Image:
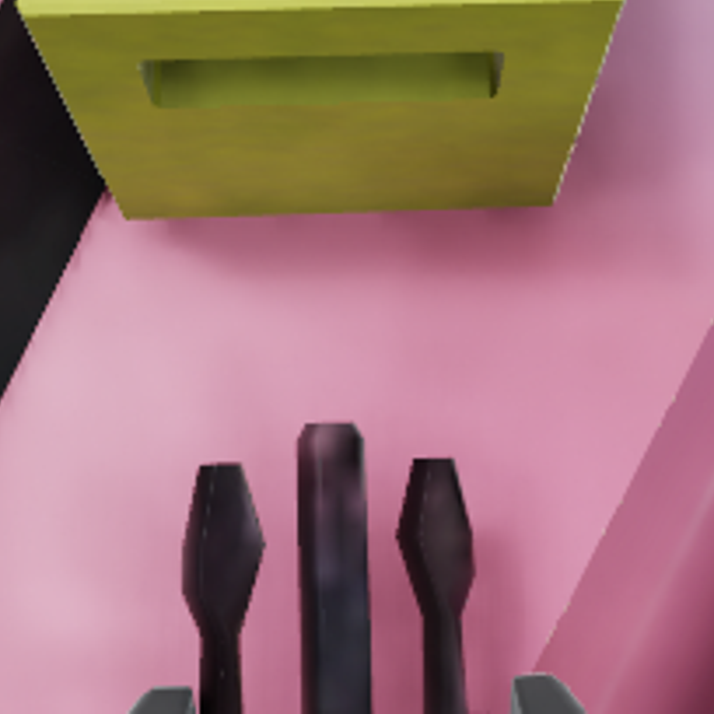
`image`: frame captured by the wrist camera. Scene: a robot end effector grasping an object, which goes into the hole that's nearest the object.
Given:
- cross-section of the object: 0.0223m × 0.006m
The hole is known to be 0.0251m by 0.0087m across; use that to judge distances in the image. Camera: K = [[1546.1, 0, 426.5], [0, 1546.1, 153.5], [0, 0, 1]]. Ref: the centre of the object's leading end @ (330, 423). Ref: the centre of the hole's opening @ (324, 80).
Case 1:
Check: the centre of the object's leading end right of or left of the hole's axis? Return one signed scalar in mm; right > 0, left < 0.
-0.2
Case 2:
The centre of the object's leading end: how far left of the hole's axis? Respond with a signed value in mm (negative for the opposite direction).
0.2
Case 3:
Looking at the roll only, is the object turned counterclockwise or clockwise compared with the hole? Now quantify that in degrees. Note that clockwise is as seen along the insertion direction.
27° clockwise
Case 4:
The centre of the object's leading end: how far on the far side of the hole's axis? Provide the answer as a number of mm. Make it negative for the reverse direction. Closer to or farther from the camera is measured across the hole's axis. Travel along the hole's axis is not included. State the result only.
7.7
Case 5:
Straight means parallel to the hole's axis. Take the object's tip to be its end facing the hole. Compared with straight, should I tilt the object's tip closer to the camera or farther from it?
Farther from the camera.
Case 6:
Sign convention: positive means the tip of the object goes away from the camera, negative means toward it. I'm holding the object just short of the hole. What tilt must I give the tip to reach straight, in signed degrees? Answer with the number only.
7
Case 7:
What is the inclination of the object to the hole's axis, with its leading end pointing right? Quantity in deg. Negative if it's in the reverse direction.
0
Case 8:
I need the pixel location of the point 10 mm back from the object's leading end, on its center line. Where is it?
(333, 570)
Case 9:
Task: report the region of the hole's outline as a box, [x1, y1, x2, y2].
[136, 50, 506, 108]
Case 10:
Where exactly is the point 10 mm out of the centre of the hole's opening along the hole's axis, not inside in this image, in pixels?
(327, 215)
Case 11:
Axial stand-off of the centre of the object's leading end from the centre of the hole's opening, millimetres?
22.8 mm
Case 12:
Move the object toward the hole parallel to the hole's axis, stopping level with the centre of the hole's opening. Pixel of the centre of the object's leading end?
(322, 120)
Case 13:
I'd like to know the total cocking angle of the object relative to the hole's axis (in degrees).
7
